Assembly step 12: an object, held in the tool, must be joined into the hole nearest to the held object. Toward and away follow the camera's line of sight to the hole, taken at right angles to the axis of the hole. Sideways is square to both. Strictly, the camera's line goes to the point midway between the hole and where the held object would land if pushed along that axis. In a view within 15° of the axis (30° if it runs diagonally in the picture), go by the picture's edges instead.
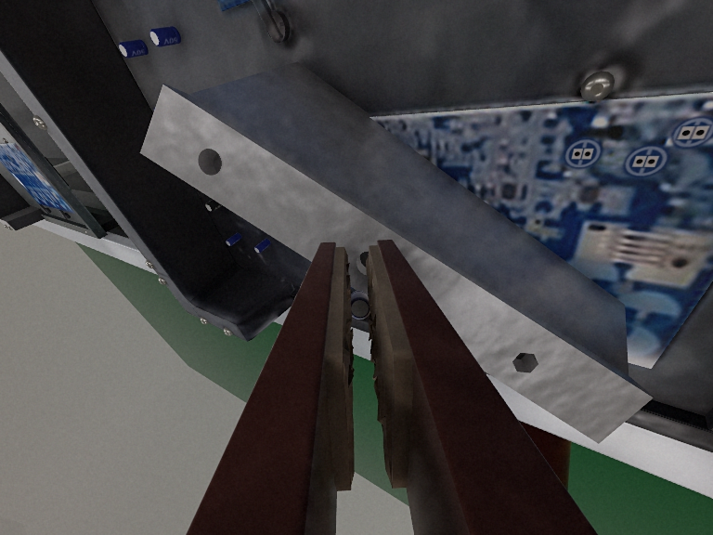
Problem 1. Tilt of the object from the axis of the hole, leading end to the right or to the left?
Left

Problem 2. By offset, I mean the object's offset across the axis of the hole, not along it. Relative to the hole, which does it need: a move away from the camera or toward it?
toward

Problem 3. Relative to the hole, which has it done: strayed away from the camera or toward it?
away

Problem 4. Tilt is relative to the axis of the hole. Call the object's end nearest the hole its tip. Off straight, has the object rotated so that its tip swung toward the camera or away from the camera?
Away from the camera

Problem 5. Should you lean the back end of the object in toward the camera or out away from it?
away
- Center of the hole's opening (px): (369, 263)
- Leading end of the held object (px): (358, 299)
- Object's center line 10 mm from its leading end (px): (359, 307)
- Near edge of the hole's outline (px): (373, 252)
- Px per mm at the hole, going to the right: 3.8
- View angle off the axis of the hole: 15 deg
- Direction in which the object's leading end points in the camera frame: [-0.02, -0.06, 1.00]
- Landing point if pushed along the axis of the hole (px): (361, 292)
